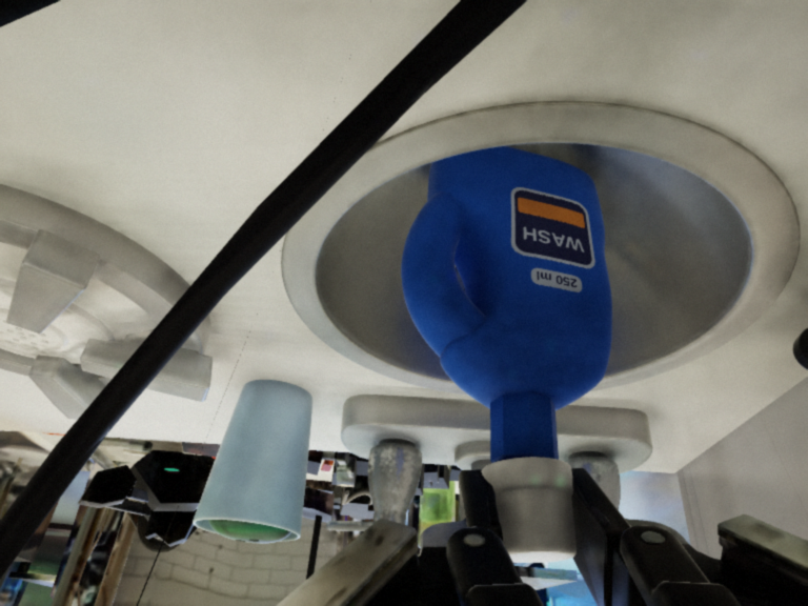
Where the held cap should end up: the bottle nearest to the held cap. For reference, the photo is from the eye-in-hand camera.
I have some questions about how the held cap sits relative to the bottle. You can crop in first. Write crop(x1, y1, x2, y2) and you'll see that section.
crop(430, 390, 640, 600)
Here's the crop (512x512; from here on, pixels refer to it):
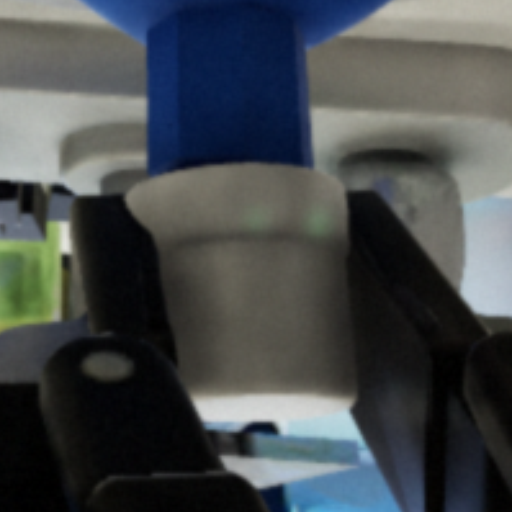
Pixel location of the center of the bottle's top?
[230, 180]
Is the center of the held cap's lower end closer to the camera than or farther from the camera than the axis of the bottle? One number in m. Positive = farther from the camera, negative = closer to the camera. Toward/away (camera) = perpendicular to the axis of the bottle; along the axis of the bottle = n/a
-0.0059
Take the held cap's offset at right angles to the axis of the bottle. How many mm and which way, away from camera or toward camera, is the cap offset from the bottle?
5.9 mm toward the camera.
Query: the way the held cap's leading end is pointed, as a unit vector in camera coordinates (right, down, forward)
[0.00, -0.84, 0.54]
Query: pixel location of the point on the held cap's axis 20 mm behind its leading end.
[253, 379]
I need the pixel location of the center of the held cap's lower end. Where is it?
[232, 195]
